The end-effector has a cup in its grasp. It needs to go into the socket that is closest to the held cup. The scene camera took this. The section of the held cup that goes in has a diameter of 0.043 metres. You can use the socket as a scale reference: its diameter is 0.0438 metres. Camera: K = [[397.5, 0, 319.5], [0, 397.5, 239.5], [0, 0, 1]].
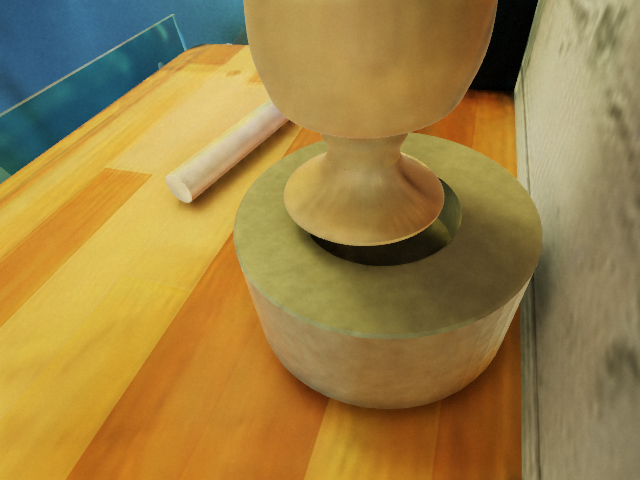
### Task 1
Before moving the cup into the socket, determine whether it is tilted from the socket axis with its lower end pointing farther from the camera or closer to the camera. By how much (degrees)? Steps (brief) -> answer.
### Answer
If it were straight, the cup would be seen about 51° from end-on
It's seen about 54° from end-on
Its back end leans 54 - 51 = 3° farther from the camera, so its lower end points closer to the camera
Answer: Closer, 3°
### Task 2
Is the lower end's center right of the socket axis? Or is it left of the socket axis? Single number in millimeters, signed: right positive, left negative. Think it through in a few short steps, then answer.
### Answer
Lower end at [362, 197], socket at [379, 206]
Gap along the axis ≈ 3.7 mm
Pushed straight in, it lands at [362, 207]
Its miss has a component of 17.4 px left
Scale that way ≈ 3.58 px/mm
Offset = 17.4 / 3.58 = 4.9 mm
Answer: -4.9
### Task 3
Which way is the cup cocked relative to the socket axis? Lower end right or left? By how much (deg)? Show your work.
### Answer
Lower end at [362, 197]
30 mm back along its center line: [364, 88]
If it were straight, that would be at [360, 92]
The difference has a component of 4.2 px right
At about 4.5 px/mm, that's 4.2 / 4.5 = 0.9 mm
Its back end leans asin(0.9 / 30) = 2° that way, so its lower end points left
Answer: Left, 2°
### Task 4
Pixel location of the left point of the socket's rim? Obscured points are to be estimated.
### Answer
[303, 207]
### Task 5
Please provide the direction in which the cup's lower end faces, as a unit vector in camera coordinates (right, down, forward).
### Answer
[0.05, 0.74, 0.67]
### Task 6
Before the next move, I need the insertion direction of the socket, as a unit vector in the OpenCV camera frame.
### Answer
[0.09, 0.70, 0.71]
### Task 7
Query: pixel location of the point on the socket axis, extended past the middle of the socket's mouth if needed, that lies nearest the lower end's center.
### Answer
[380, 196]
